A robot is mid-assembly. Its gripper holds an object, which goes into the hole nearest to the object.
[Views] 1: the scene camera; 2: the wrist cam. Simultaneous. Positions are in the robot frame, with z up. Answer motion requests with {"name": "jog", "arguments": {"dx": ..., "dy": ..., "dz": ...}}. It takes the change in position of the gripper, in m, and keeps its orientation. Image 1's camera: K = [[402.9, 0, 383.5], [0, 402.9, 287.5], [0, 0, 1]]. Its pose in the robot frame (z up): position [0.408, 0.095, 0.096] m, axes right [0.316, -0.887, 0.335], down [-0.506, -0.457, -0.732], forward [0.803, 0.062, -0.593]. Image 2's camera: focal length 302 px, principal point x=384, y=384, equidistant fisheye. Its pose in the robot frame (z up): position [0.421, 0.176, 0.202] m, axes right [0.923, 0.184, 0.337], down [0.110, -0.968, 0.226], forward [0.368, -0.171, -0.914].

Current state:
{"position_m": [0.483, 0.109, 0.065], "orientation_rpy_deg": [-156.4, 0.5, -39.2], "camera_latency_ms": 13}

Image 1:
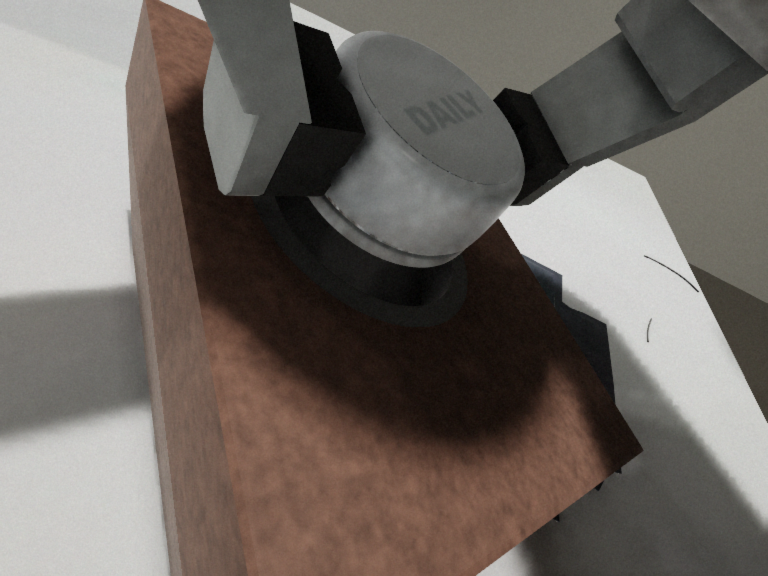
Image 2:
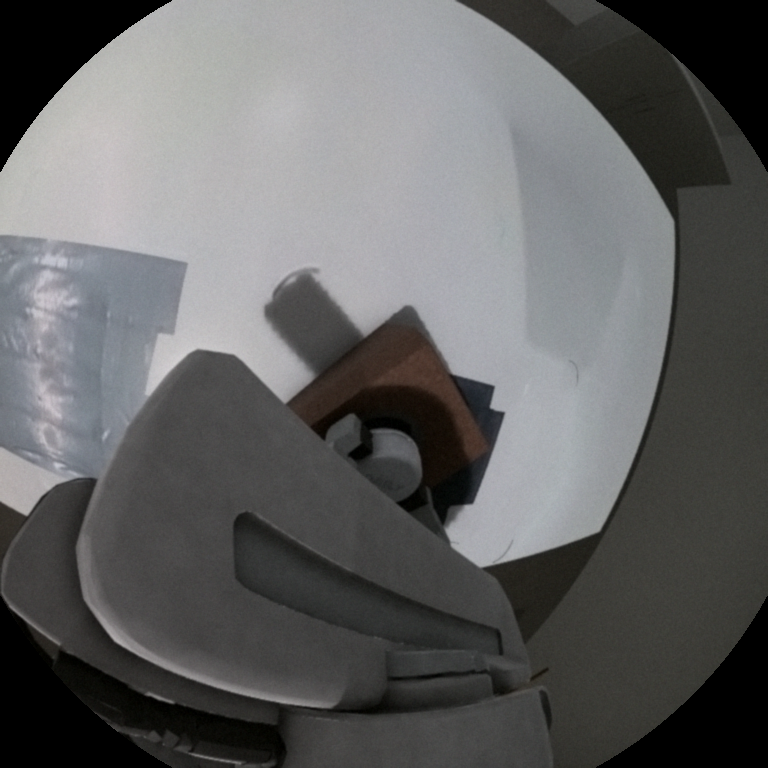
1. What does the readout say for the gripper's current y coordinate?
0.109 m

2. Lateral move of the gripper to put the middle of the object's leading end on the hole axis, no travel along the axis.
{"name": "jog", "arguments": {"dx": 0.001, "dy": -0.002, "dz": -0.001}}

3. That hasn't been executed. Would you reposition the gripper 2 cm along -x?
{"name": "jog", "arguments": {"dx": -0.020, "dy": 0.000, "dz": 0.000}}
